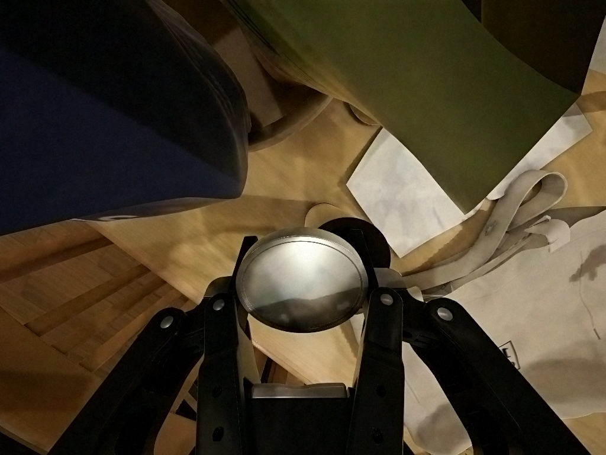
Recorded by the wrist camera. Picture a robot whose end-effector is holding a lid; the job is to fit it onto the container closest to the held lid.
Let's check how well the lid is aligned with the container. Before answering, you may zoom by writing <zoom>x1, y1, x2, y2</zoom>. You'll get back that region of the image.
<zoom>200, 150, 480, 430</zoom>
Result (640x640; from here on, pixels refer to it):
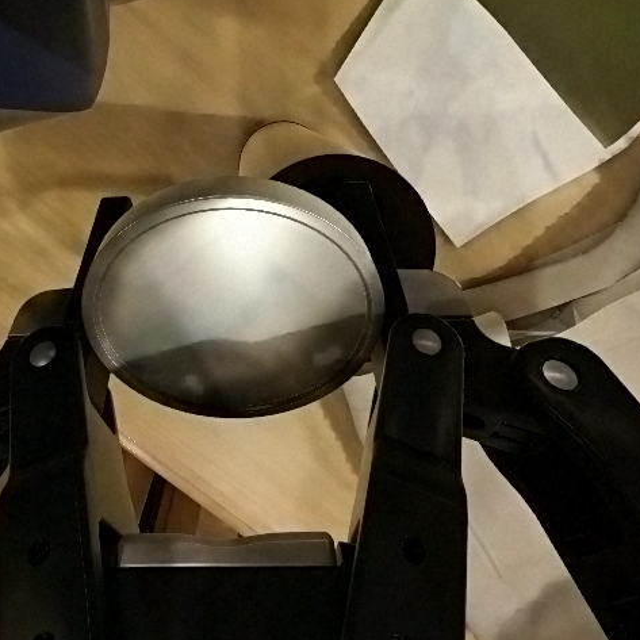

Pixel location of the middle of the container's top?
(334, 254)

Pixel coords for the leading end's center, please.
(233, 298)

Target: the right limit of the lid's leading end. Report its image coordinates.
(374, 271)

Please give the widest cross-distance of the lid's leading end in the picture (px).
283 px

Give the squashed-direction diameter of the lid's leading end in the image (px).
215 px

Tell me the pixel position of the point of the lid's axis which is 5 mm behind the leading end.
(232, 317)

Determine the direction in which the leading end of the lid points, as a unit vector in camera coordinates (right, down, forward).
[0.01, -0.47, 0.88]

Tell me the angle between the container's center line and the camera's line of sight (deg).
22.5 degrees

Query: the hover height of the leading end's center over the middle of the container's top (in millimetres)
31.2 mm

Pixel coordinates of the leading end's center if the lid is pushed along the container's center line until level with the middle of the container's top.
(236, 247)

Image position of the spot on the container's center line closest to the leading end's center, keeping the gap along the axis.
(365, 307)

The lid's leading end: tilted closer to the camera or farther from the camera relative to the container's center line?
Closer

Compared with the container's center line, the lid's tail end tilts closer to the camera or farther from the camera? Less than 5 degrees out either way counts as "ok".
Farther

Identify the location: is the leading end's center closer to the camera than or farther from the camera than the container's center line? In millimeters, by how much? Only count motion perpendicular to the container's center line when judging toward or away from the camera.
Closer, 8.6 mm

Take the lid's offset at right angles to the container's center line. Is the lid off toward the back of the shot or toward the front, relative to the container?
Toward the front

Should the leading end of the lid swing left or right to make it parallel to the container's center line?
Left
